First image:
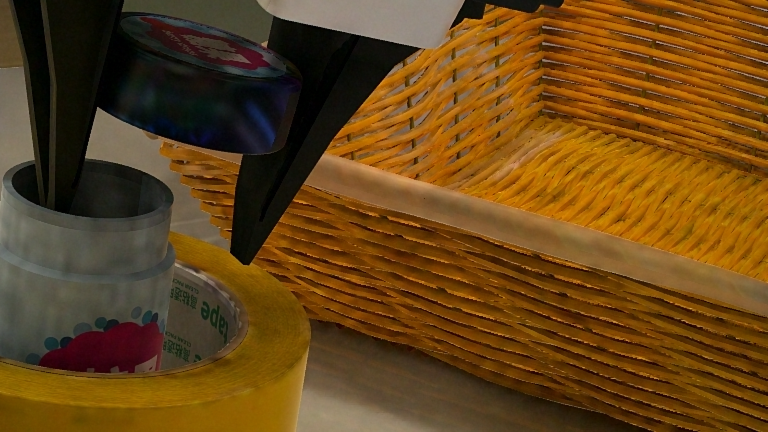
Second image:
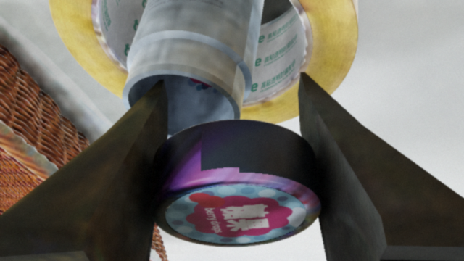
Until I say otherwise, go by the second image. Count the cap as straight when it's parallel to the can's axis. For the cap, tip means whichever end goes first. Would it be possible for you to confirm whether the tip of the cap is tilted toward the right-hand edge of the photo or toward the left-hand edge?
It is tilted toward the left-hand edge.
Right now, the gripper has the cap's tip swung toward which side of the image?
Left
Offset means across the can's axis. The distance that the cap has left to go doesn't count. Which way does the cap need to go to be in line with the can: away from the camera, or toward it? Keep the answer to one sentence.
It needs to go away from the camera.
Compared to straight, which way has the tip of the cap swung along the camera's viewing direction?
Away from the camera
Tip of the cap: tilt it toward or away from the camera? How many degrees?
Toward, 3°
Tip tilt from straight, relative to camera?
3° away from the camera.
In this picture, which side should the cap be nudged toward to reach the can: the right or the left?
It should be nudged toward the left.
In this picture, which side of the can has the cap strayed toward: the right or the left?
It has strayed toward the right.
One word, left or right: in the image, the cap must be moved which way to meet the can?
left
